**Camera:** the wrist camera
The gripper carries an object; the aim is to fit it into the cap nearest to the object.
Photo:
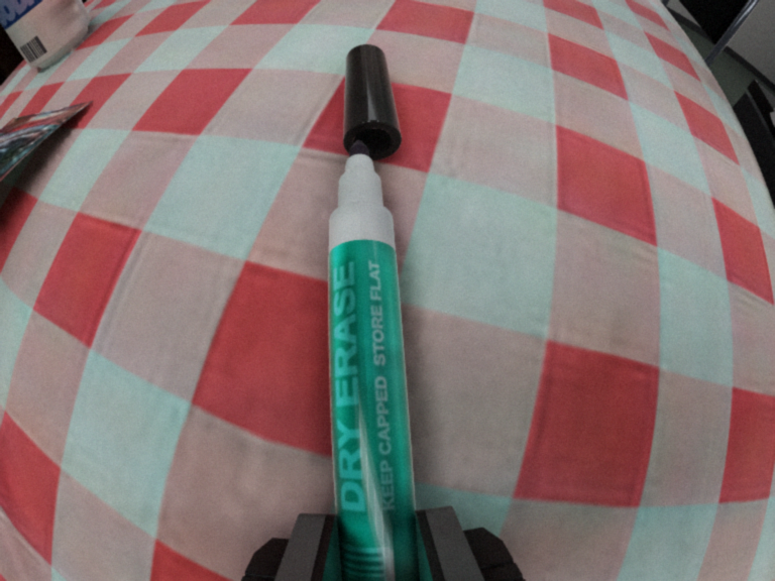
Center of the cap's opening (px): (372, 142)
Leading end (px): (358, 141)
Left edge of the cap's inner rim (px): (352, 144)
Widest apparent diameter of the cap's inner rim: 39 px
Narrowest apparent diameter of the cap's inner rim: 26 px
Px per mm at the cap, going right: 3.6
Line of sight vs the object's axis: 43.4 degrees
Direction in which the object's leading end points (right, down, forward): [-0.06, -0.92, 0.38]
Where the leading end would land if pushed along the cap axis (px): (358, 138)
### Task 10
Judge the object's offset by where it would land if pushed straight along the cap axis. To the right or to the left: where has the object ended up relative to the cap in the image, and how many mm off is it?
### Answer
To the left, 3.7 mm
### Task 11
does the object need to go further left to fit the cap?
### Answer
no
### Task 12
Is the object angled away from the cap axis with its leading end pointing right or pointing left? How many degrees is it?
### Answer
0.9 degrees right
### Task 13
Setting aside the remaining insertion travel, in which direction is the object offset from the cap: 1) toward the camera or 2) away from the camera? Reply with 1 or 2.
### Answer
1
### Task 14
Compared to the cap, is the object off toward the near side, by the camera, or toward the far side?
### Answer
Toward the near side, 1.9 mm.
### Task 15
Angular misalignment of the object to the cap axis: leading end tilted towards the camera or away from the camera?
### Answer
Away
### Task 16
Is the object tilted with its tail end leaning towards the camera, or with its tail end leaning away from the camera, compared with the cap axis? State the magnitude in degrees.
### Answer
2.5 degrees towards
